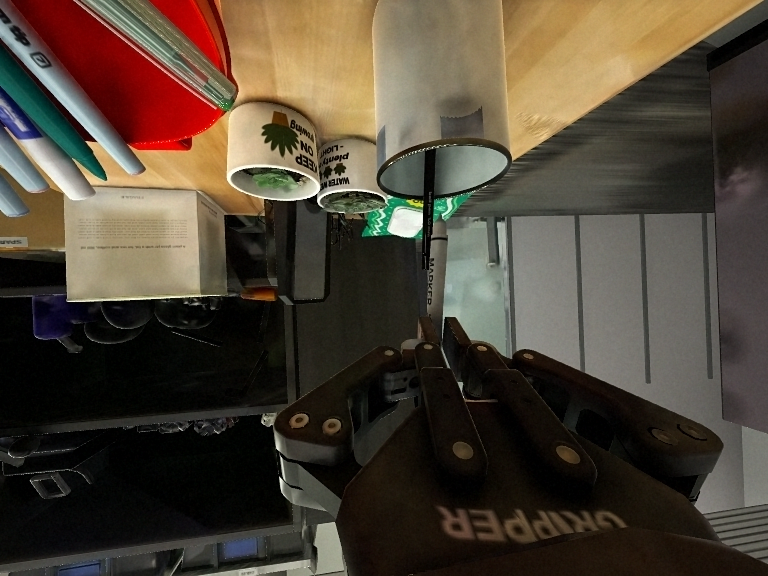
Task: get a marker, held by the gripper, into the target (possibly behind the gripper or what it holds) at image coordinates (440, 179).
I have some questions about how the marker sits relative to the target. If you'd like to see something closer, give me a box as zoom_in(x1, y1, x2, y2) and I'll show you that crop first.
zoom_in(310, 100, 550, 340)
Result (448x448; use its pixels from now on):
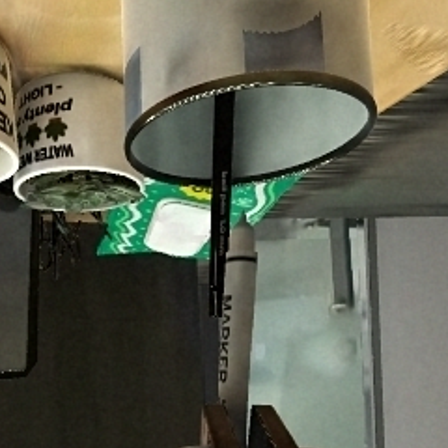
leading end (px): [243, 210]
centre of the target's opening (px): [244, 147]
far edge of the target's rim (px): [245, 184]
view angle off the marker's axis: 72.7 deg
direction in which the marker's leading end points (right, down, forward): [0.05, -1.00, 0.02]
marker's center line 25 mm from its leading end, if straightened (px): [246, 283]
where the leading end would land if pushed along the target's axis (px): [241, 167]

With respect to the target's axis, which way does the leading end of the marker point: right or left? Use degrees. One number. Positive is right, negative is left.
5.2

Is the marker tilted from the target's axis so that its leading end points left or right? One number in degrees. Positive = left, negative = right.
-5.2

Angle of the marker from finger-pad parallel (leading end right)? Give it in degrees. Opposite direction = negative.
1.3

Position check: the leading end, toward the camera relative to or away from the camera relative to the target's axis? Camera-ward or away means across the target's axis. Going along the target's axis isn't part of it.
away

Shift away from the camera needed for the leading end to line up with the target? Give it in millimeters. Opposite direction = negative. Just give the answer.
-17.0
